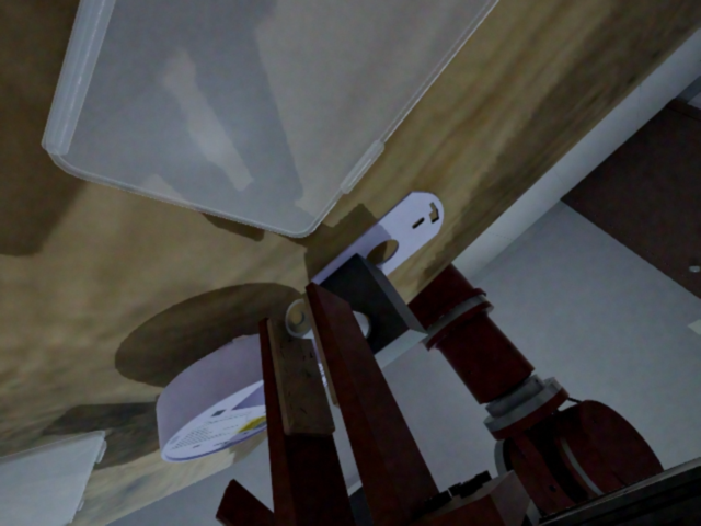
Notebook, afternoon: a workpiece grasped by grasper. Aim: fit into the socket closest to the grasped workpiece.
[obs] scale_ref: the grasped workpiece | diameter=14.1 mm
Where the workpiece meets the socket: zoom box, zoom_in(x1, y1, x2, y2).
zoom_in(320, 250, 430, 360)
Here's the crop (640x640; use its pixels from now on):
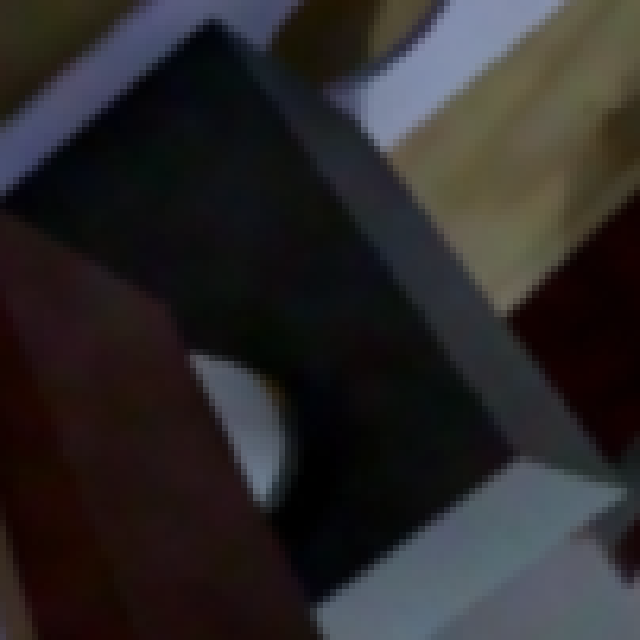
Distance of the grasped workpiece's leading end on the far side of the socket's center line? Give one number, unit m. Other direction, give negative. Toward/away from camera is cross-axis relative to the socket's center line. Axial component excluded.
0.000
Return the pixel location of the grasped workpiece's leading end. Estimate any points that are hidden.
(228, 446)
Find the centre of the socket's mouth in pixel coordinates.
(248, 483)
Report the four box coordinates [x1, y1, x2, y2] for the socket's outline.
[173, 397, 326, 570]
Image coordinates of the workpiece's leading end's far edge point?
(160, 433)
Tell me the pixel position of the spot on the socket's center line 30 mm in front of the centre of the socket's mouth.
(79, 453)
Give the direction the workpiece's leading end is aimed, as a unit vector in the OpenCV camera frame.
[0.48, 0.26, 0.84]
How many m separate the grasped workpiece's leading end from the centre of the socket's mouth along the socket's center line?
0.004 m
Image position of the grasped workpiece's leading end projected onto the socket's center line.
(227, 479)
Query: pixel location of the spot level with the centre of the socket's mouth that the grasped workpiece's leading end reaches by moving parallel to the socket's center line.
(250, 450)
